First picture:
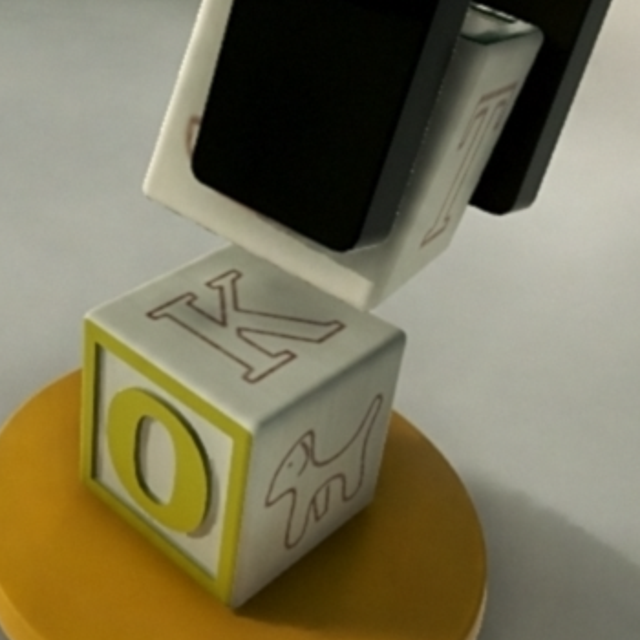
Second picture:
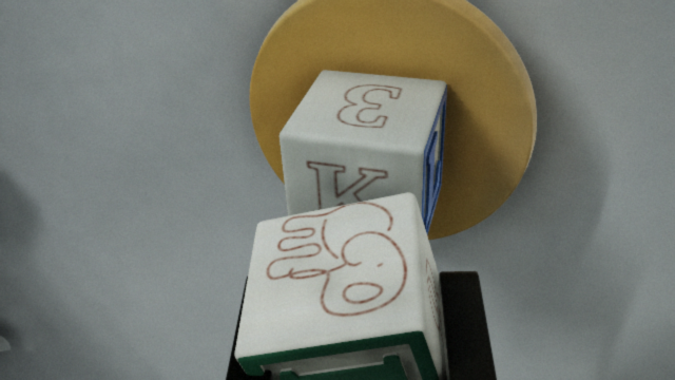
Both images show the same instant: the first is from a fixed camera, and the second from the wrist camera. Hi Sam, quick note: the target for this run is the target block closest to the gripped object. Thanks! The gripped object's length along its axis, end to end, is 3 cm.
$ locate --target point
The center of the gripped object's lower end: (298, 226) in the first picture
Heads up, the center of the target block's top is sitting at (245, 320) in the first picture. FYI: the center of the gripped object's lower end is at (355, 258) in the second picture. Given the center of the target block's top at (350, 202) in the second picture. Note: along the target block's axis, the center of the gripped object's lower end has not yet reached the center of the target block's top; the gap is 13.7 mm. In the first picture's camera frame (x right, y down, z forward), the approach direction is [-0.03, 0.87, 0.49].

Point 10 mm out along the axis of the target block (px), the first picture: (253, 254)
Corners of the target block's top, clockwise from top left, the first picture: (79, 310), (237, 234), (413, 330), (256, 433)
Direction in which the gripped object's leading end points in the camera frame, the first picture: [-0.27, 0.88, 0.39]
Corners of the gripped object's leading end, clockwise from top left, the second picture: (255, 219), (414, 187), (445, 294), (306, 316)
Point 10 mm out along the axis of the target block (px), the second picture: (337, 231)
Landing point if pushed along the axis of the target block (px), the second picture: (371, 215)
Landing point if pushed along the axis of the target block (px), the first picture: (285, 317)
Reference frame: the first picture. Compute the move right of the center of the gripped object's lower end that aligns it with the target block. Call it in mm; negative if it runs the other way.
-5
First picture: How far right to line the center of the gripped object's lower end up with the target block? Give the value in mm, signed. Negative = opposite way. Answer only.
-5
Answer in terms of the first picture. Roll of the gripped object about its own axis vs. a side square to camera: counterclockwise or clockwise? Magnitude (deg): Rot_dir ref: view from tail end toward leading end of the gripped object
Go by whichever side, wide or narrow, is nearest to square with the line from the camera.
Clockwise, 16°
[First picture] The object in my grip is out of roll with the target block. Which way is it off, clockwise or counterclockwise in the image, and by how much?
Counterclockwise, by 13°.
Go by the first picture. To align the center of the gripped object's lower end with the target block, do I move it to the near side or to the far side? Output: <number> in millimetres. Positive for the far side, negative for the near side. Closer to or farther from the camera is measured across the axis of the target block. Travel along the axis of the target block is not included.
-2
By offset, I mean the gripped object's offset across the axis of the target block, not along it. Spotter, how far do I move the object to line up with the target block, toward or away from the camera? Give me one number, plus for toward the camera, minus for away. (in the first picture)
+2 mm
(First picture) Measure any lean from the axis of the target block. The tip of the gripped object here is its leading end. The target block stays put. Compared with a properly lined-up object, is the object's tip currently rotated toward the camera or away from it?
The tip is rotated 8° toward the camera.
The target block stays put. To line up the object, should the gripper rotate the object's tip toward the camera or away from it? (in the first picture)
Rotate the tip 8° away from the camera.
